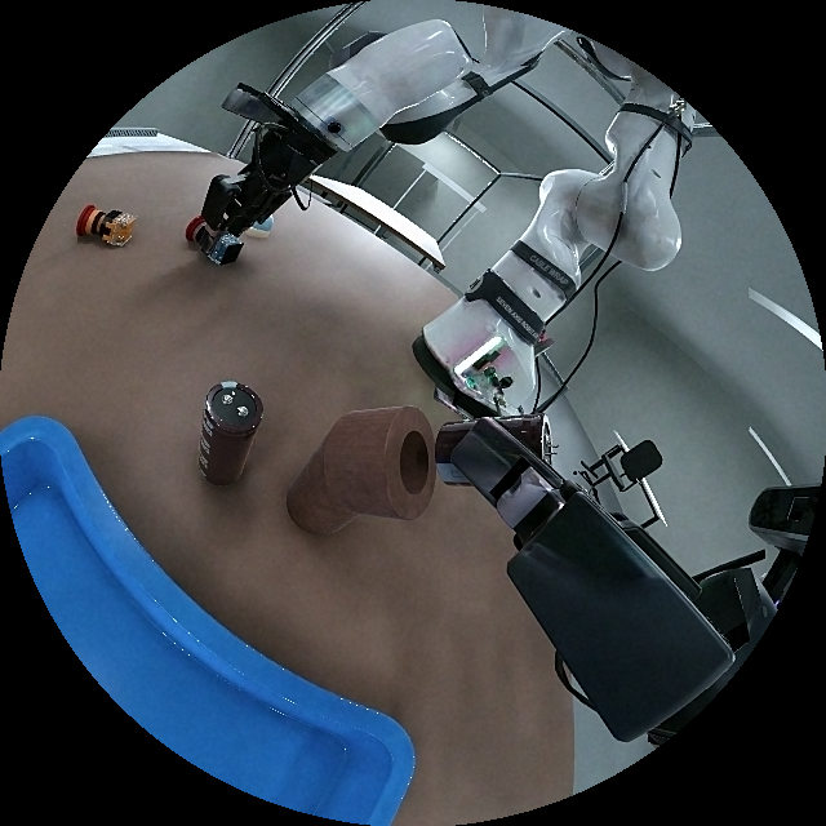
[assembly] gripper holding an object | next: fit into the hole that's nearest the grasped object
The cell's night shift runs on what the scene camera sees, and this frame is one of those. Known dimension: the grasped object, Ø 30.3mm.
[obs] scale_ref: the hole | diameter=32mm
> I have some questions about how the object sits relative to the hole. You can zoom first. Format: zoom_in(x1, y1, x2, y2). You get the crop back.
zoom_in(340, 310, 620, 590)
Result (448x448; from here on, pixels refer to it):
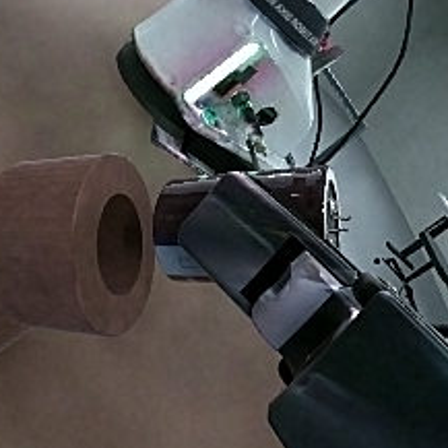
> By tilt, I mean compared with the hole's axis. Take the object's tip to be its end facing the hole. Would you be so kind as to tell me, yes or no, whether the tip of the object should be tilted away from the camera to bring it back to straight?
No
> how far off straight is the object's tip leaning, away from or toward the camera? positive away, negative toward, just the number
+9°
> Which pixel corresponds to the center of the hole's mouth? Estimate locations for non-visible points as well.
[121, 245]
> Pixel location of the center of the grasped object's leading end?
[177, 230]
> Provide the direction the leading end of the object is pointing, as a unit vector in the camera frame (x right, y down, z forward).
[-0.82, 0.09, 0.57]
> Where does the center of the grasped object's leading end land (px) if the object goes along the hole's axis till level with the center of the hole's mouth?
[121, 231]
